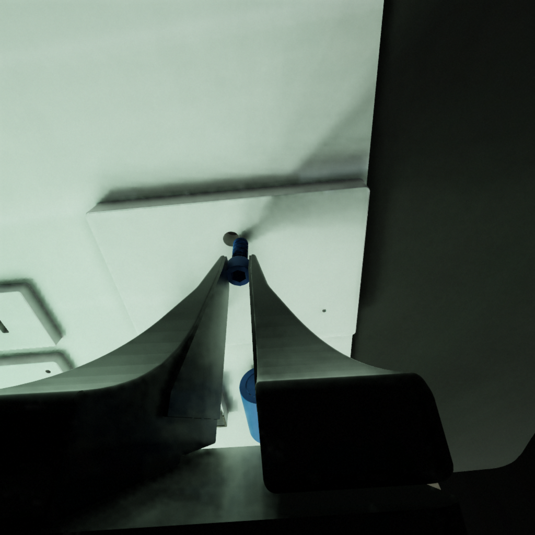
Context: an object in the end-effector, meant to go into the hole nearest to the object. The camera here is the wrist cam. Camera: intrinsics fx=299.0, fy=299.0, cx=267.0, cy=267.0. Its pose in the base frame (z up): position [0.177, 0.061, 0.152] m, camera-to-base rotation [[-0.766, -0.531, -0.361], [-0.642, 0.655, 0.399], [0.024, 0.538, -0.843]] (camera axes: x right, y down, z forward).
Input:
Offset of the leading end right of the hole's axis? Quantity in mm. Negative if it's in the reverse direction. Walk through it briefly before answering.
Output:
Leading end at [240, 243], hole at [231, 239]
Gap along the axis ≈ 3.1 mm
Pushed straight in, it lands at [240, 240]
Its miss has a component of 9.7 px right
Scale that way ≈ 1.8 px/mm
Offset = 9.7 / 1.8 = 5.4 mm
So: 5.4
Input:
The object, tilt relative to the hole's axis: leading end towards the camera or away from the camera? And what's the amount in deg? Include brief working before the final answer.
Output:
If it were straight, the object would be seen about 28° from end-on
It's seen about 33° from end-on
Its back end leans 33 - 28 = 5° away from the camera, so its leading end points towards the camera
So: 5° towards
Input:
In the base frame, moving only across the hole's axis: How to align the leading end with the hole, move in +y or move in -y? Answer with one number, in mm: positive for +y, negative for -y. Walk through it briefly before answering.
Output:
Move right ≈ -5.4 mm, along [-0.87, -0.50, 0.00]
Move away from the camera ≈ 0.0 mm, along [-0.50, 0.87, 0.00]
y: -5.4 × -0.5 + 0.0 × 0.87 = 2.7 mm
So: 2.7
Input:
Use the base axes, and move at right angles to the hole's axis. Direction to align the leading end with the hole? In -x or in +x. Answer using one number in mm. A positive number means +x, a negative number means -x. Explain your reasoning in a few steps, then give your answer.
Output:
Move right ≈ -5.4 mm, along [-0.87, -0.50, 0.00]
Move away from the camera ≈ 0.0 mm, along [-0.50, 0.87, 0.00]
x: -5.4 × -0.87 + 0.0 × -0.5 = 4.7 mm
So: 4.7
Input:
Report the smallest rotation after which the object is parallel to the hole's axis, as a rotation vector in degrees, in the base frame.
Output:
[4, 4, 0]
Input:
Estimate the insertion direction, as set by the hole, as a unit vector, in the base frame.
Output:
[0.00, 0.00, -1.00]
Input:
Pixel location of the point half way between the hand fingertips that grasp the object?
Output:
[237, 260]
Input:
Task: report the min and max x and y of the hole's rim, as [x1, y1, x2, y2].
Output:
[223, 231, 239, 246]
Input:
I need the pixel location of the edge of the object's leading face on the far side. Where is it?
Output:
[239, 249]
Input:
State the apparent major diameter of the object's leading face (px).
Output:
15
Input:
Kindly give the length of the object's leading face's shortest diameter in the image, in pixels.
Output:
12
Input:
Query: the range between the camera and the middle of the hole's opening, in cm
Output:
16.9 cm
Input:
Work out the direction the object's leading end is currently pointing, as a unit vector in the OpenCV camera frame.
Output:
[-0.03, -0.61, 0.79]
